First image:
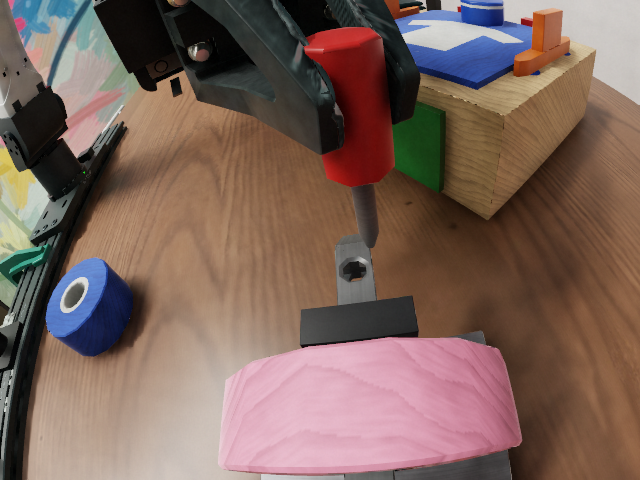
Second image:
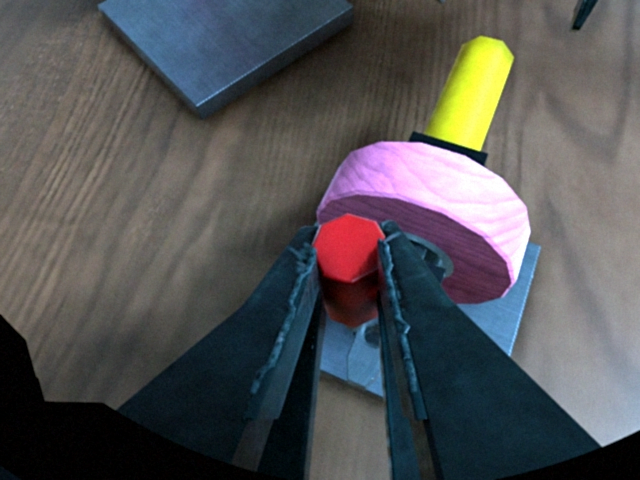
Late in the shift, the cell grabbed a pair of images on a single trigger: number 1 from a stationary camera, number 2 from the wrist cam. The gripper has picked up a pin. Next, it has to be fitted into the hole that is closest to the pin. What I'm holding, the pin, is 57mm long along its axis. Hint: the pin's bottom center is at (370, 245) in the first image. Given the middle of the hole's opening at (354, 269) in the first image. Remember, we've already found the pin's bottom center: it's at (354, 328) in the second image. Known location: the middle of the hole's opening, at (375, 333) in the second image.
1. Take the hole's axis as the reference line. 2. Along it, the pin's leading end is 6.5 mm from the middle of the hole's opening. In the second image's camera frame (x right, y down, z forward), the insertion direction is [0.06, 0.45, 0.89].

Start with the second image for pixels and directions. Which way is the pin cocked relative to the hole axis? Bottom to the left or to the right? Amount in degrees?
1° right
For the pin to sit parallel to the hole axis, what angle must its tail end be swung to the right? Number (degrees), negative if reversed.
1
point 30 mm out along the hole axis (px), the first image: (335, 191)
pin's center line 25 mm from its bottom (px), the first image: (360, 174)
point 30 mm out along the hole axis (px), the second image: (379, 301)
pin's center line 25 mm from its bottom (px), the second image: (352, 300)
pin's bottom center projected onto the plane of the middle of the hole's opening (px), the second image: (354, 334)
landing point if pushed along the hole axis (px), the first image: (372, 259)
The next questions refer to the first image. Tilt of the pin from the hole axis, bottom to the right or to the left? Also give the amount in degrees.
1° left
